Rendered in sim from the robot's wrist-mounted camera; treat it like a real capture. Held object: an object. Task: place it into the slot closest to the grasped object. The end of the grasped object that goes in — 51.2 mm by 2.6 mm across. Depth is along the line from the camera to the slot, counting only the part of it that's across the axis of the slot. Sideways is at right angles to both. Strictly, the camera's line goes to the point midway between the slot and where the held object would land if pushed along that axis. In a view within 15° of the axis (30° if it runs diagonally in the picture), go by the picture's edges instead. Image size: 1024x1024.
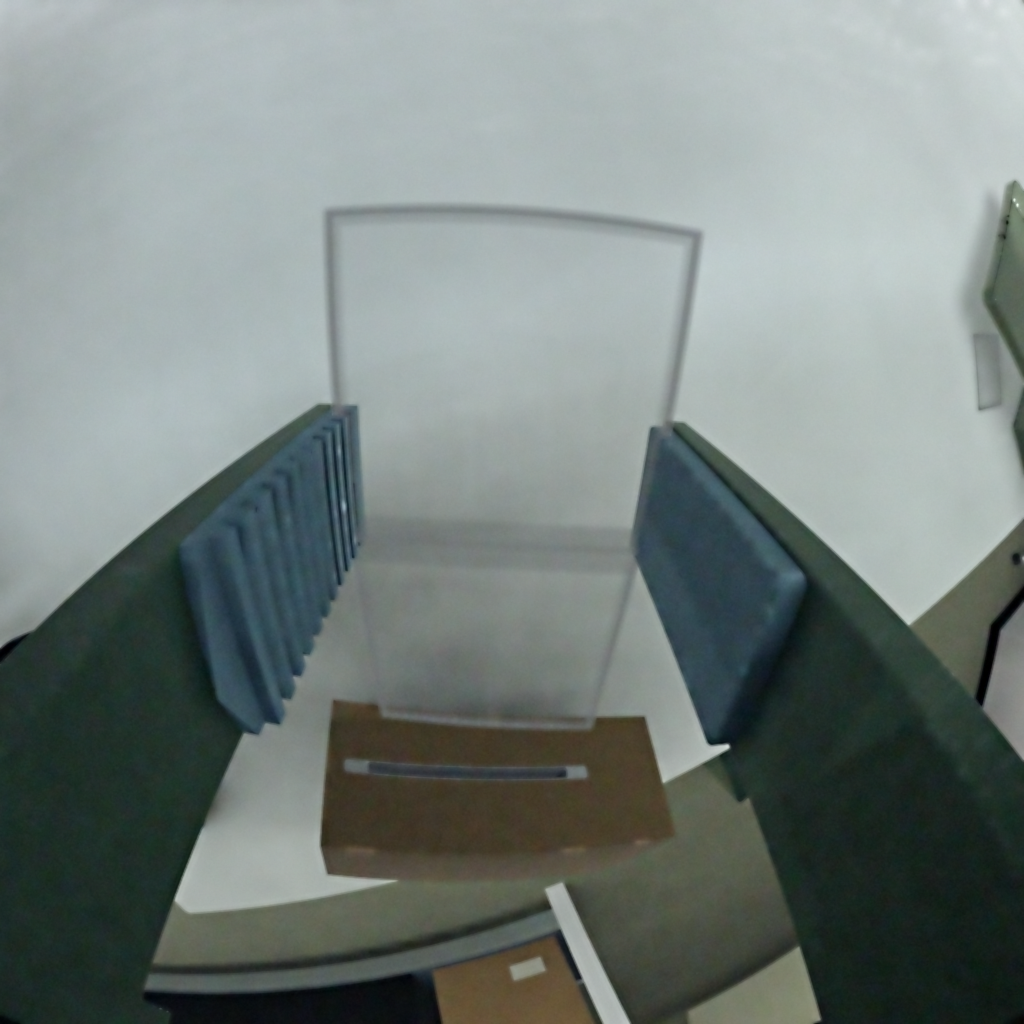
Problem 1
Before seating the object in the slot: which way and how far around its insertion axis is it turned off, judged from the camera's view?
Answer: clockwise 8°
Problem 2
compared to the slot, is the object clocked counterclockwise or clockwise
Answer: clockwise
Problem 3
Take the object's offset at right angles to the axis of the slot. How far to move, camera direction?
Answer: 7.1 mm toward the camera.
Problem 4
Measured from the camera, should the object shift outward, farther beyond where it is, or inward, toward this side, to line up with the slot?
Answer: Inward
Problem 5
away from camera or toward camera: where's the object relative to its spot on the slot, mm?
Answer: away from camera, 7.1 mm
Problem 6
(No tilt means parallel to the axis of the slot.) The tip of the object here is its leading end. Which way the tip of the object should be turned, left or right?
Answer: It should be turned to the left.
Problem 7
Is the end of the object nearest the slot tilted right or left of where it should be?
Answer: right
